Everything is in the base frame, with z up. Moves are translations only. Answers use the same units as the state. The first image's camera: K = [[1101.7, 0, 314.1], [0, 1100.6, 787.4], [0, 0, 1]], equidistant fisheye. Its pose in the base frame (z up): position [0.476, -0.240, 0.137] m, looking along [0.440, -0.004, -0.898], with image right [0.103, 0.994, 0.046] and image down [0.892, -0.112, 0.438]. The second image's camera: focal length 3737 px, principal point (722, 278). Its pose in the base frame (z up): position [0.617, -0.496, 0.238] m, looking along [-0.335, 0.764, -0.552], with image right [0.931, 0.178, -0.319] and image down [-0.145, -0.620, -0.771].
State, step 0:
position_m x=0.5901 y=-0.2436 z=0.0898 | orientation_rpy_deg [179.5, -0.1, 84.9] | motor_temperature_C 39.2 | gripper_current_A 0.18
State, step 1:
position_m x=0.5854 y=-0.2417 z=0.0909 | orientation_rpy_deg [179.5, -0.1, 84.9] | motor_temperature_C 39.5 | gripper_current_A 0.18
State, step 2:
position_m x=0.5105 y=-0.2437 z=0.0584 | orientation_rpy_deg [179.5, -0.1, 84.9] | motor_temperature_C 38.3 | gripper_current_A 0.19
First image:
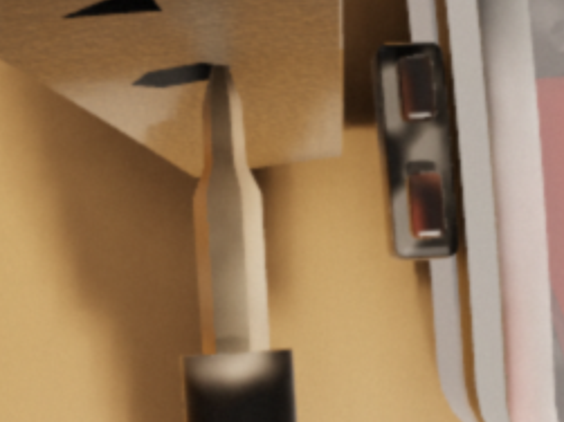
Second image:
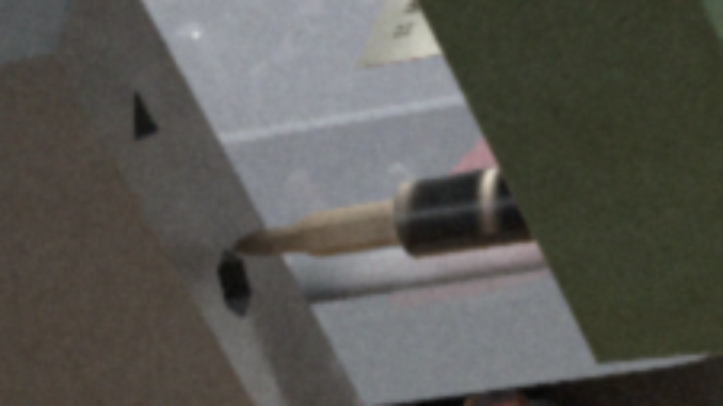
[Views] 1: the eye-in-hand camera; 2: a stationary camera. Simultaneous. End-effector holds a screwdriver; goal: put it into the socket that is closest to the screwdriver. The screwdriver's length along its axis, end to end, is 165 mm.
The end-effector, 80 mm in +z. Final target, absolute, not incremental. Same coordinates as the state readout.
x=0.5105 y=-0.2437 z=0.1384

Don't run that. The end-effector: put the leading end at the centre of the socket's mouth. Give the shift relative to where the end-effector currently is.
x=-0.0002 y=-0.0025 z=-0.0022

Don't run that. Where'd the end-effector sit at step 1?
x=0.5854 y=-0.2417 z=0.0909
